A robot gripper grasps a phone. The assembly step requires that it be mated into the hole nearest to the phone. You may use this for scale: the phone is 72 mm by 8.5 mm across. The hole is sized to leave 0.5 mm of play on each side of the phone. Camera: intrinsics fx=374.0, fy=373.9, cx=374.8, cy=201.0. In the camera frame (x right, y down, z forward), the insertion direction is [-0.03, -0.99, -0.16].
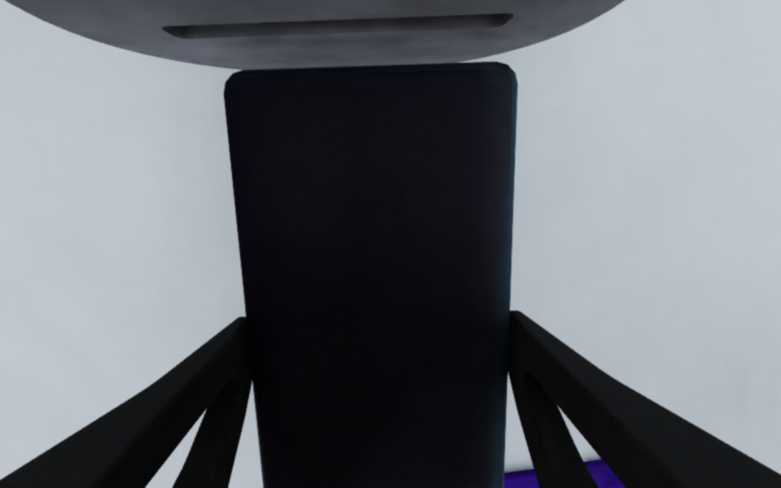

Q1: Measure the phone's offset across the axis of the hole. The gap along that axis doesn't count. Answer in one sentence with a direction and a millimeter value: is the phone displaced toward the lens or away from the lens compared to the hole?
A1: It is displaced 11.5 mm away from the lens.
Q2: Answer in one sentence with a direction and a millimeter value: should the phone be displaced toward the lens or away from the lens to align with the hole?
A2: It should be displaced 11.5 mm toward the lens.
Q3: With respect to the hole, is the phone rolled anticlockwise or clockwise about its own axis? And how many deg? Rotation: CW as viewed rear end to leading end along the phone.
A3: 0 deg
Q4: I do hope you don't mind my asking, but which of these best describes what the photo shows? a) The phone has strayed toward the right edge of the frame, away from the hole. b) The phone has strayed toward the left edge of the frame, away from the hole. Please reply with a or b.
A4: a
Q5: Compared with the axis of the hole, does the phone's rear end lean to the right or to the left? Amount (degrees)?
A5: 0 deg
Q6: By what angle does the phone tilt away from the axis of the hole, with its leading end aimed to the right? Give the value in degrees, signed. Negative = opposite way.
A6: 0
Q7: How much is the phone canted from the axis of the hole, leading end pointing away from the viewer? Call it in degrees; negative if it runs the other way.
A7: -1
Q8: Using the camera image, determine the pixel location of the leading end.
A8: (369, 67)
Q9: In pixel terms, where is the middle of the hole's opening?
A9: (338, 26)
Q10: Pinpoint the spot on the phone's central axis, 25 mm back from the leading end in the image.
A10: (373, 167)
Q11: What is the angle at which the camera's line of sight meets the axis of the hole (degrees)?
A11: 74 deg
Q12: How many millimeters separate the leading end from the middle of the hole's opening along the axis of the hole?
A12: 6.3 mm
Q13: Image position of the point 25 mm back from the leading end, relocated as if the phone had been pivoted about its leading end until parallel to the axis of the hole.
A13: (373, 168)
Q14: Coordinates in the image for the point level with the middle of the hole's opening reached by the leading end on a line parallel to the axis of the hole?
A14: (369, 40)
